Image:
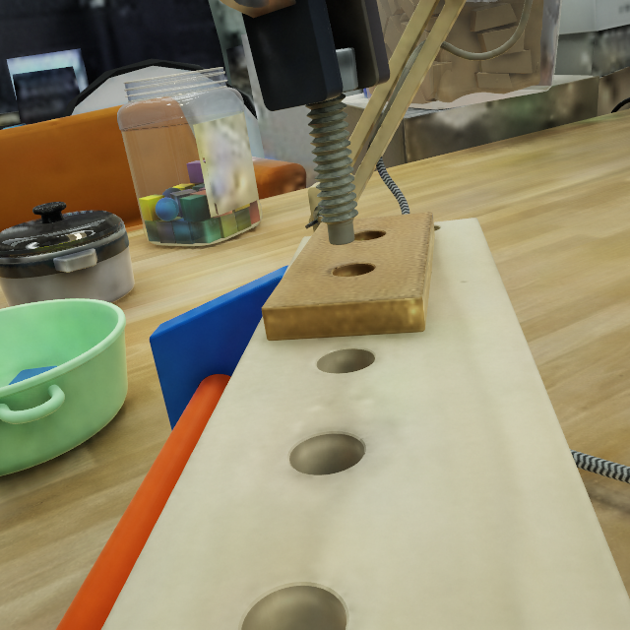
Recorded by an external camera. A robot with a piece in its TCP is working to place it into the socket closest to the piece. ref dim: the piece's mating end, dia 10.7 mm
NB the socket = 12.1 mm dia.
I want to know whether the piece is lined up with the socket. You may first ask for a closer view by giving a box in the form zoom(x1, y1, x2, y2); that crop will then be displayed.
zoom(240, 90, 460, 310)
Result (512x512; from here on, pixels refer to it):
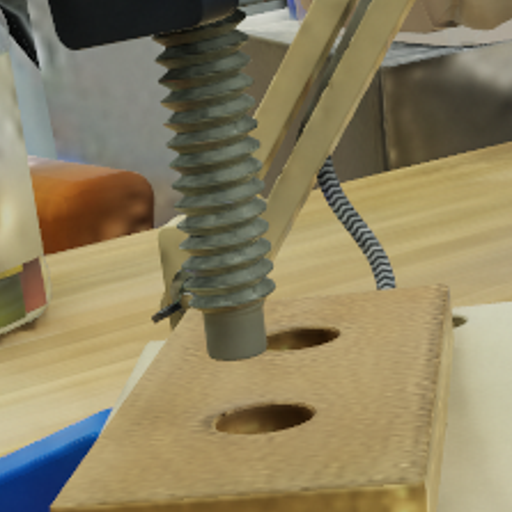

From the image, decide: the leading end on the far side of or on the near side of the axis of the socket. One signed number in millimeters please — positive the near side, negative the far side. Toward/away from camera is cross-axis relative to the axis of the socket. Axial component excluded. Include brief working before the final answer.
Leading end at (237, 354), socket at (263, 417)
Gap along the axis ≈ 7.8 mm
Pushed straight in, it lands at (246, 414)
Its miss has a component of 5.2 px to the far side
Scale that way ≈ 2.37 px/mm
Offset = 5.2 / 2.37 = 2.2 mm
Answer: -2.2

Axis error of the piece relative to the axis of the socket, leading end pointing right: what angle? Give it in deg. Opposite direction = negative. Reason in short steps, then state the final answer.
Leading end at (237, 354)
30 mm back along its center line: (208, 106)
If it were straight, that would be at (205, 106)
The difference has a component of 3.5 px right
At about 8.63 px/mm, that's 3.5 / 8.63 = 0.4 mm
Its tail end leans asin(0.4 / 30) = 1° that way, so its leading end points left
Answer: -1

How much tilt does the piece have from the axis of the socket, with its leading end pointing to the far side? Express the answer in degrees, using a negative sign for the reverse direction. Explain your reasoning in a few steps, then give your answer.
If it were straight, the piece would be seen about 75° from end-on
It's seen about 75° from end-on
Its tail end leans 75 - 75 = 0°
Answer: 0

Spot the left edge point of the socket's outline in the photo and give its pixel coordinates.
(214, 424)

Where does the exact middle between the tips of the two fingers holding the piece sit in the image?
(206, 12)

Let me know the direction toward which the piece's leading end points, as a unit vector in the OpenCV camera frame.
[0.13, 0.92, 0.36]
